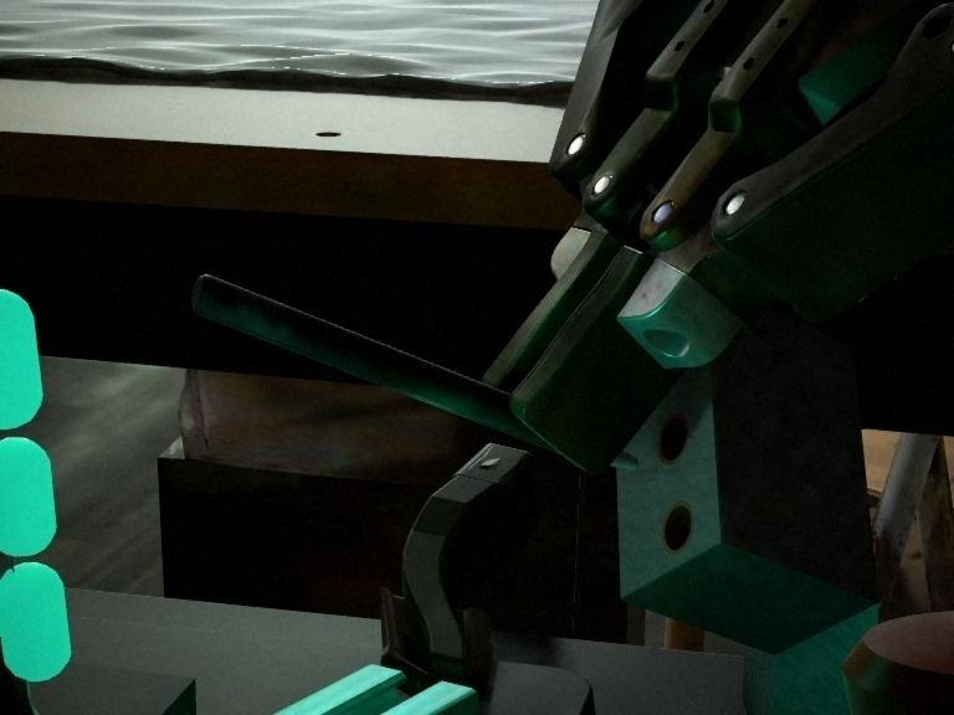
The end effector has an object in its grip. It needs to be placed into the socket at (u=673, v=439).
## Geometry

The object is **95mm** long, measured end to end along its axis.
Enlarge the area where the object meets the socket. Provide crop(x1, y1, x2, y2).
crop(540, 370, 750, 580)
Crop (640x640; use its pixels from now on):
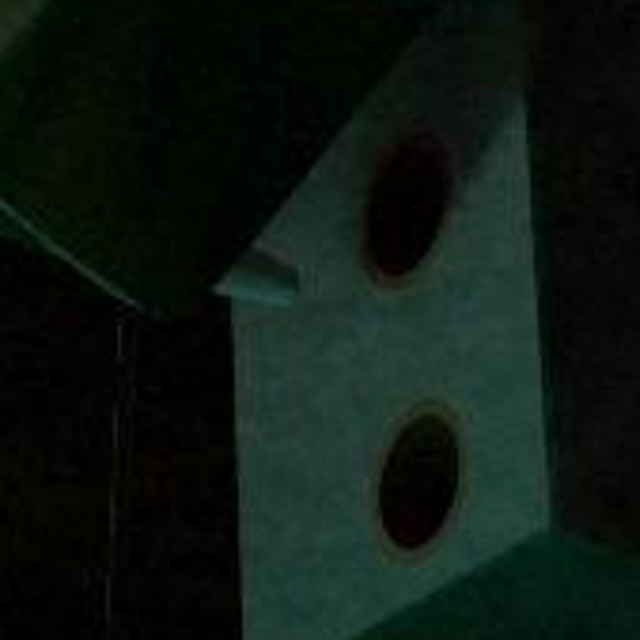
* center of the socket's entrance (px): (405, 210)
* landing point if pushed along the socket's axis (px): (366, 315)
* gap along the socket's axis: 6 mm
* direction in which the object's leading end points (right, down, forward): [0.81, 0.32, 0.49]
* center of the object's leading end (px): (291, 285)
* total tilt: 1 degree
